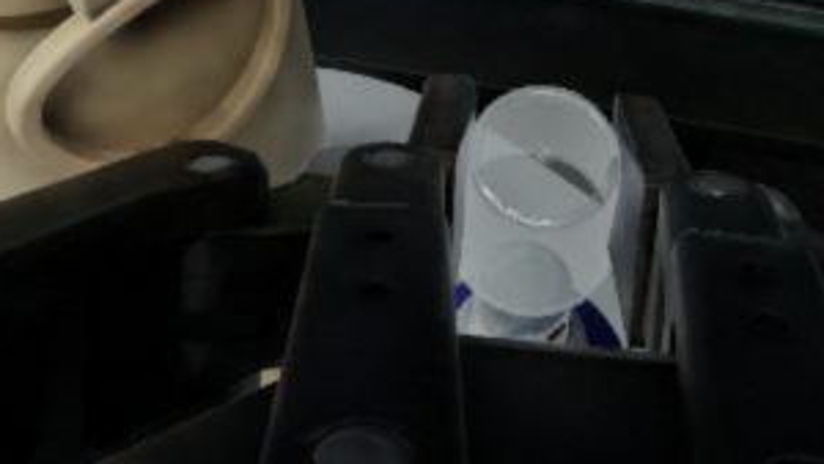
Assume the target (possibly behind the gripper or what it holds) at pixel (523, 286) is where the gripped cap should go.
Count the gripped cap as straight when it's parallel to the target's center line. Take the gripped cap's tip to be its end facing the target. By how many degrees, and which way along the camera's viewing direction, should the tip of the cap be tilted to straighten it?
7° toward the camera

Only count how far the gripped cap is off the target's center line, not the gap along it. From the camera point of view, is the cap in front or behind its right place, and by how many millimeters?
Behind, 1.9 mm
